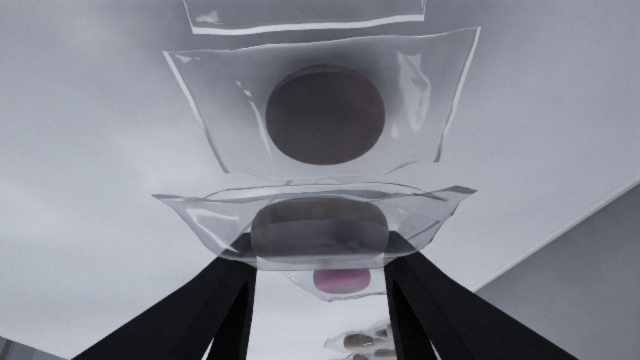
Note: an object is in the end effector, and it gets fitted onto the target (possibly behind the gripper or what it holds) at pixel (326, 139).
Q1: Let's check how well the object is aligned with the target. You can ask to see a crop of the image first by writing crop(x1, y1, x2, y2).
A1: crop(210, 40, 530, 360)
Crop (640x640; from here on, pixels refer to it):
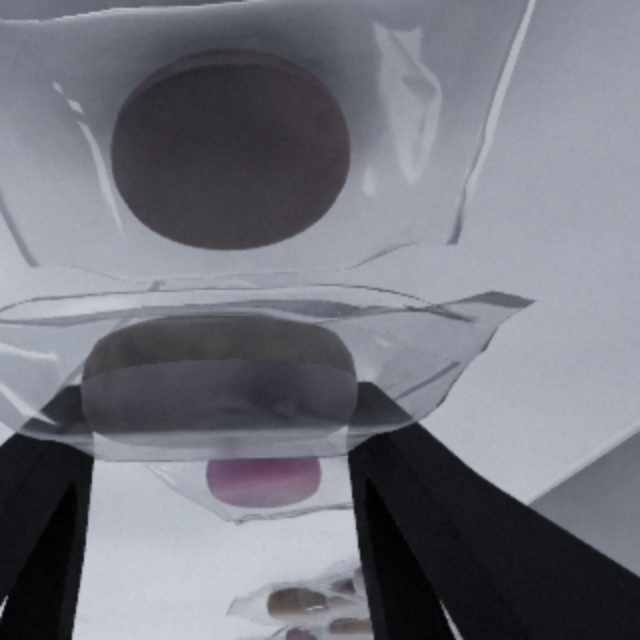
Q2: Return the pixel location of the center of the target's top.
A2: (233, 198)
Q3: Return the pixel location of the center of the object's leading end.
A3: (217, 330)
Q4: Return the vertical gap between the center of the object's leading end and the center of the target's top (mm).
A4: 22.0
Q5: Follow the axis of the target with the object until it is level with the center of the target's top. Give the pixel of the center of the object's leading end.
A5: (214, 220)
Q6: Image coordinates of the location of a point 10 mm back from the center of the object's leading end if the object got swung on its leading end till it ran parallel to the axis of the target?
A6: (218, 388)
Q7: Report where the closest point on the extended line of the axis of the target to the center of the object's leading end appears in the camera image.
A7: (237, 310)
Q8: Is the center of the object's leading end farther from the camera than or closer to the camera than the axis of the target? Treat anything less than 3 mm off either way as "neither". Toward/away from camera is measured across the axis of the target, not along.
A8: Farther
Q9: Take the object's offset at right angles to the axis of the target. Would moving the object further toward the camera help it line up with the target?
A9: Yes
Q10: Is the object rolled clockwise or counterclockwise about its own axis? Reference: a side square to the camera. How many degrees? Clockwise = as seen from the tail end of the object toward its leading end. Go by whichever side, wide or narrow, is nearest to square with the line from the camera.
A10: 2 deg counterclockwise
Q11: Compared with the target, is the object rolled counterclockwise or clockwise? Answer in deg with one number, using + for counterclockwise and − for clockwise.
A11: -2
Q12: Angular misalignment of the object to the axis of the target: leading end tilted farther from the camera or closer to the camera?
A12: Closer
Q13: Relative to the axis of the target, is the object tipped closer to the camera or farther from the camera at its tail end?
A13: Farther
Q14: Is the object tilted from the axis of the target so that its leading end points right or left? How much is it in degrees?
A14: 0 deg
